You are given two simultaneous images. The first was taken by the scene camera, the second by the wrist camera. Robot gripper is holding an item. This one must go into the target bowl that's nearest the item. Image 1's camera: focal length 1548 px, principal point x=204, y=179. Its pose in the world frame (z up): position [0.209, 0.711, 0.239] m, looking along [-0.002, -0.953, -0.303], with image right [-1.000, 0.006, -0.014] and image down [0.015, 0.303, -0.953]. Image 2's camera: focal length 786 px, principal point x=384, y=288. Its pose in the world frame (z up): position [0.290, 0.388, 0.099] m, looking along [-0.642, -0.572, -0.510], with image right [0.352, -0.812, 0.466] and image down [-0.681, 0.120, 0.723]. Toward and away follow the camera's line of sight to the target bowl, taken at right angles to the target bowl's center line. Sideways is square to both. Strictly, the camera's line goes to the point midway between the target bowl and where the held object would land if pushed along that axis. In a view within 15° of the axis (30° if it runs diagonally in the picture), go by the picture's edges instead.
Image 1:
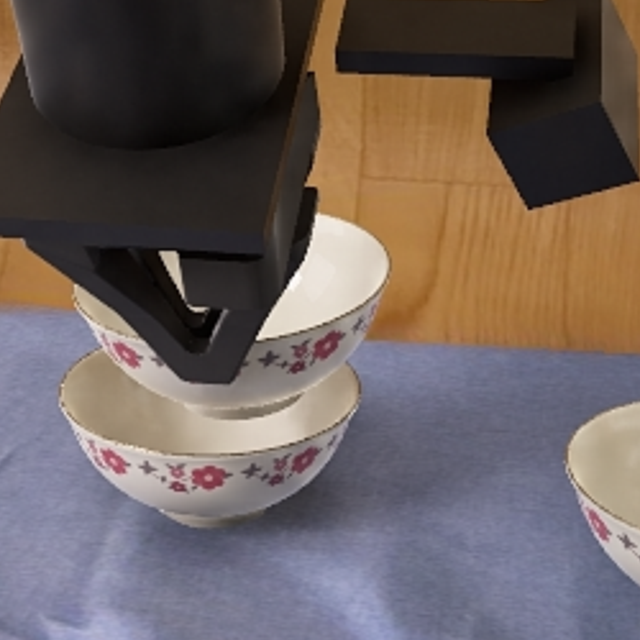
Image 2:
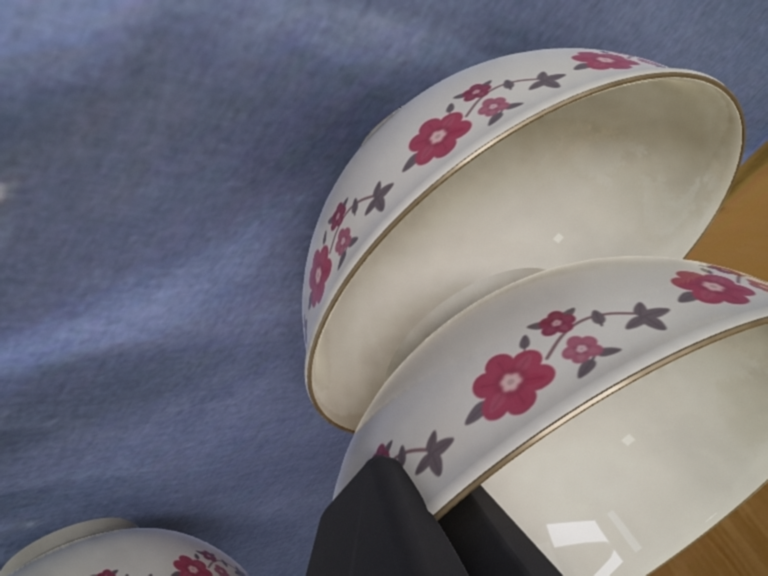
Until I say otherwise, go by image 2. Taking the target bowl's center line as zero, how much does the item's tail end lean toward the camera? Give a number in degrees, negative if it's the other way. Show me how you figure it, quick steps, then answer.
If it were straight, the item would be seen about 67° from end-on
It's seen about 61° from end-on
Its tail end leans 67 - 61 = 6° toward the camera, so its leading end points away from the camera
So: 6
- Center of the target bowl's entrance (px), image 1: x=209, y=385
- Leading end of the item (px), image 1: x=242, y=386
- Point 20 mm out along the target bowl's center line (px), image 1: x=208, y=323
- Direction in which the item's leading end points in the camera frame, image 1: [0.09, 0.93, 0.36]
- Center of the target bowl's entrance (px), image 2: x=534, y=285
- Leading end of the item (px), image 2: x=479, y=347
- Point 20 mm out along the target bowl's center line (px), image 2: x=601, y=370
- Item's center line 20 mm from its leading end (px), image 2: x=541, y=435
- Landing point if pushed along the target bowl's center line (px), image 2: x=466, y=328
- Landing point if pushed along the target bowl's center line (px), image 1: x=242, y=401

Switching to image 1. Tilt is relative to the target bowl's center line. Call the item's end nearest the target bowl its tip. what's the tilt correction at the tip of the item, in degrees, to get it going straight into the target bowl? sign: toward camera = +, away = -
+4°

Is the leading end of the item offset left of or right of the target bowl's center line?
Right

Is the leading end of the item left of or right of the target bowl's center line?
Right
